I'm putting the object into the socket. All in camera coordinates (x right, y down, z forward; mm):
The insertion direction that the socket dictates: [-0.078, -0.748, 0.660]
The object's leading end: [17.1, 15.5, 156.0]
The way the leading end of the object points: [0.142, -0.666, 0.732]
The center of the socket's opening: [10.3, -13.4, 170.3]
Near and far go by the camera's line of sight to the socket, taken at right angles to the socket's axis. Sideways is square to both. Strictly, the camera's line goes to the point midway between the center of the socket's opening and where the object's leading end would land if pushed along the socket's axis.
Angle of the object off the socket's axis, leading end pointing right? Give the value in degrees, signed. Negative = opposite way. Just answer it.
11

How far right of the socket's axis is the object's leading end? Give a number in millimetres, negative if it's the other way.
2.9

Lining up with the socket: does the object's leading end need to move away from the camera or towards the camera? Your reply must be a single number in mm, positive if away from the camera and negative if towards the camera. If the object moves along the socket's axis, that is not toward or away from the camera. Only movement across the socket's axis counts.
-9.1

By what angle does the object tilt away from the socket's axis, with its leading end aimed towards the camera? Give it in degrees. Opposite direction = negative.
-9
